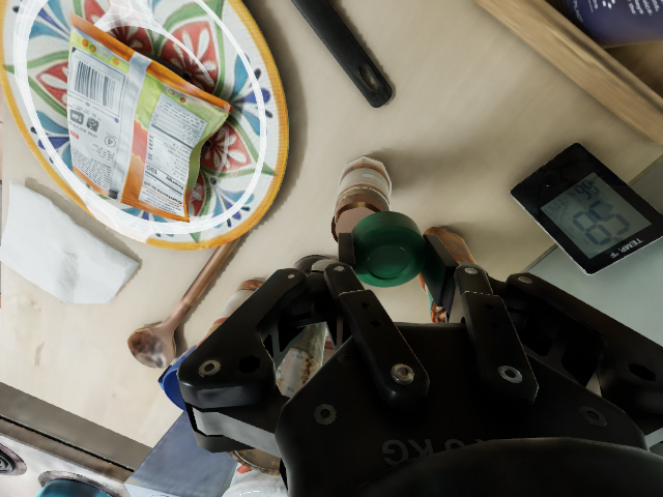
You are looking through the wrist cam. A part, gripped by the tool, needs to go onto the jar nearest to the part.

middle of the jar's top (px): (358, 229)
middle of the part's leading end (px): (384, 241)
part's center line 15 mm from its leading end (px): (387, 258)
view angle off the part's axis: 36°
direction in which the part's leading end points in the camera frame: [0.02, -0.60, 0.80]
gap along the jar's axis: 17.9 mm
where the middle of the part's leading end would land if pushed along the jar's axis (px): (383, 228)
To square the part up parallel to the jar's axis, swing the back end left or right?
left
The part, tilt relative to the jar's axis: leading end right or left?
left
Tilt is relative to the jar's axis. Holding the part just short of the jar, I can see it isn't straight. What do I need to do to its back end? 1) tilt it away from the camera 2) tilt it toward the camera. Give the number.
2
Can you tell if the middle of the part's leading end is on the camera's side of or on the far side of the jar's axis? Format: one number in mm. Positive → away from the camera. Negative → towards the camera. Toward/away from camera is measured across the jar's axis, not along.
-0.9
